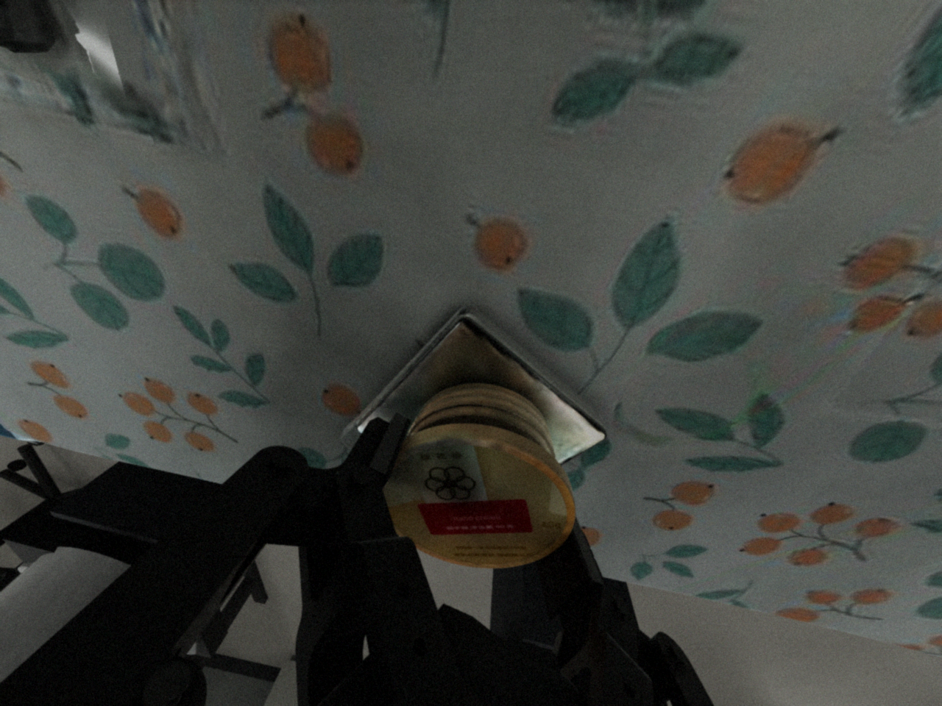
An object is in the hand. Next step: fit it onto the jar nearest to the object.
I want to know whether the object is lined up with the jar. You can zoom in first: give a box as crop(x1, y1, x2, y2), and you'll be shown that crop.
crop(290, 280, 650, 640)
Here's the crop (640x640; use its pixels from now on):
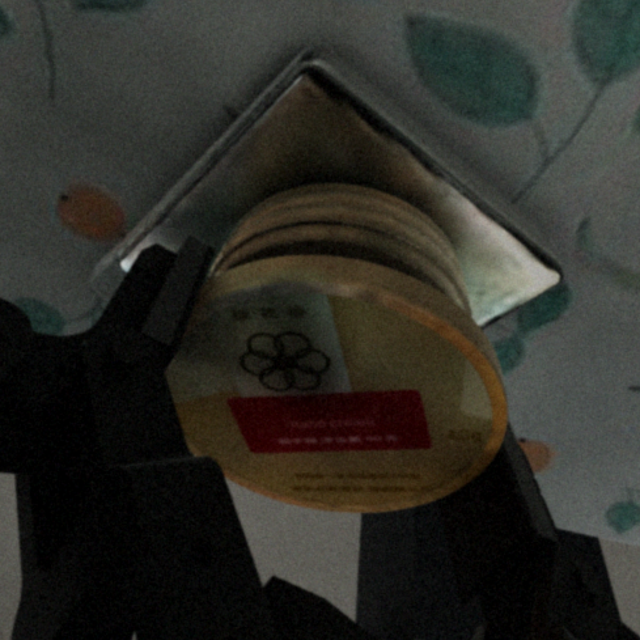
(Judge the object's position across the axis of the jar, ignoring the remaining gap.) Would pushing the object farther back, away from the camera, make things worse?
No
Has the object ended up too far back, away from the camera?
No
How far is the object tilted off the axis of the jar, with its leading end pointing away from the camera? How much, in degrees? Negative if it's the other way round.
1
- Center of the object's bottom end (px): (328, 384)
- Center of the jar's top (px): (331, 345)
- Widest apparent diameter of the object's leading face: 342 px
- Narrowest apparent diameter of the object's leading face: 224 px
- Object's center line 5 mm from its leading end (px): (325, 404)
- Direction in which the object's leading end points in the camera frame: [0.12, -0.47, 0.87]
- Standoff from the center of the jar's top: 21 mm
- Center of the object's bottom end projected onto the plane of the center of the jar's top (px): (337, 312)
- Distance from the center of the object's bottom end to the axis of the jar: 12 mm
